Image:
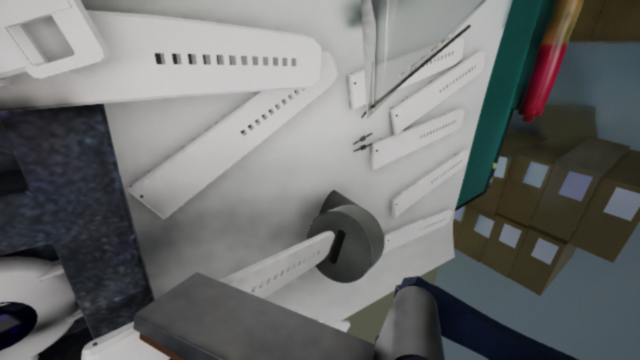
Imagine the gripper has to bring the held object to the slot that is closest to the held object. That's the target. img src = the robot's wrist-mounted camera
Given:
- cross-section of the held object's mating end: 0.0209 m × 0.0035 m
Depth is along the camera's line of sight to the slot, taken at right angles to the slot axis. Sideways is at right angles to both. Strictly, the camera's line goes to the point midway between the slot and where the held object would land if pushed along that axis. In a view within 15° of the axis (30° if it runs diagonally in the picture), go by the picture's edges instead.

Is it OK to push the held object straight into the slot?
Not yet. Twist the held object 3 degrees counterclockwise, as seen from its tail end. Shift the held object 4.2 mm down in the image and 1.4 mm toward the camera. Then guide it straight in.
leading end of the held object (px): [331, 242]
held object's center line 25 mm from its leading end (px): [307, 255]
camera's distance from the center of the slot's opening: 17.2 cm
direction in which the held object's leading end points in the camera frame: [0.52, -0.09, 0.85]
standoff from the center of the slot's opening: 0.9 mm
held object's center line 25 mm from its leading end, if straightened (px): [308, 255]
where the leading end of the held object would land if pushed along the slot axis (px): [331, 241]
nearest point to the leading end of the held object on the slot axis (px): [336, 247]
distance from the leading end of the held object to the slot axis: 4.4 mm
